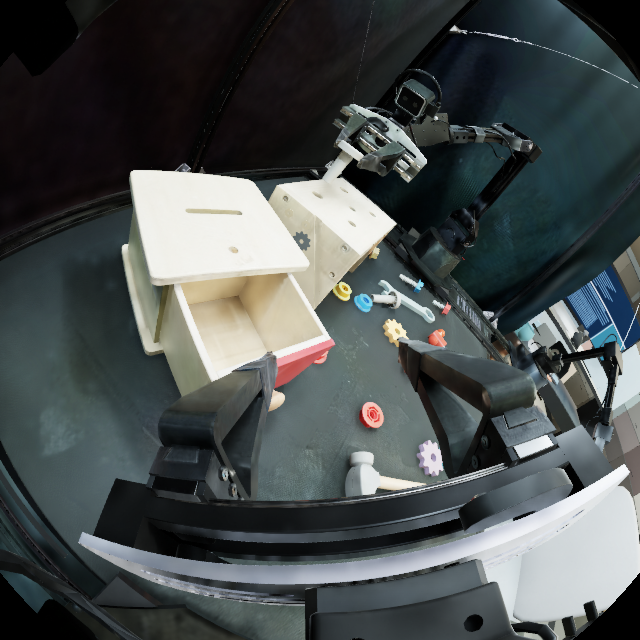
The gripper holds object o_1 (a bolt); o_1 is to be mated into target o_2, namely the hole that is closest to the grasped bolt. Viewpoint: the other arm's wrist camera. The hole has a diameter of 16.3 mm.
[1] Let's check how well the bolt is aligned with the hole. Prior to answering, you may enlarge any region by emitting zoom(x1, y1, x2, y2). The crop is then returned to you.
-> zoom(260, 120, 360, 220)
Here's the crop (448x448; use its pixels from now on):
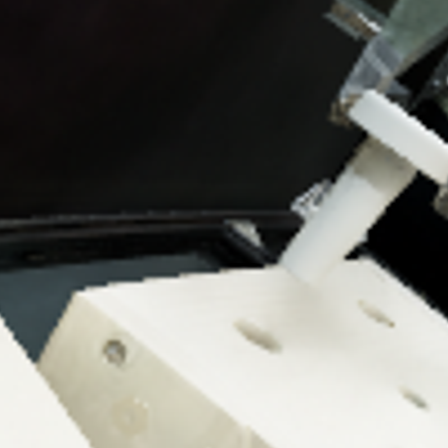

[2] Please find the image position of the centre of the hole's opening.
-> [257, 335]

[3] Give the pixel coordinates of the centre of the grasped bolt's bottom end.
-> [298, 274]

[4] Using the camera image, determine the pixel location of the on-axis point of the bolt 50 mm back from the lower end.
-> [405, 139]

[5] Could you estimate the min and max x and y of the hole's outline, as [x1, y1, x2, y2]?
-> [233, 318, 281, 352]

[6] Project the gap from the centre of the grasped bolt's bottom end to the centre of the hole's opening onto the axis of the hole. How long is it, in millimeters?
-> 21.3 mm

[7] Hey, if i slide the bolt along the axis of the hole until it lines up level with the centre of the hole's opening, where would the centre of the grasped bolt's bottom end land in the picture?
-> [258, 331]

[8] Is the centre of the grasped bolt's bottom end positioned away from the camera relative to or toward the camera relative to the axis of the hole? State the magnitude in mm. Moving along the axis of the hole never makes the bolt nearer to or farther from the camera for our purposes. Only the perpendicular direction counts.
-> Unclear from this view: somewhere between 4.0 mm toward and 12.0 mm away. A closer look or another angle would help.

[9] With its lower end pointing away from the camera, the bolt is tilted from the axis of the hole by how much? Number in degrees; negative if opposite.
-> -7
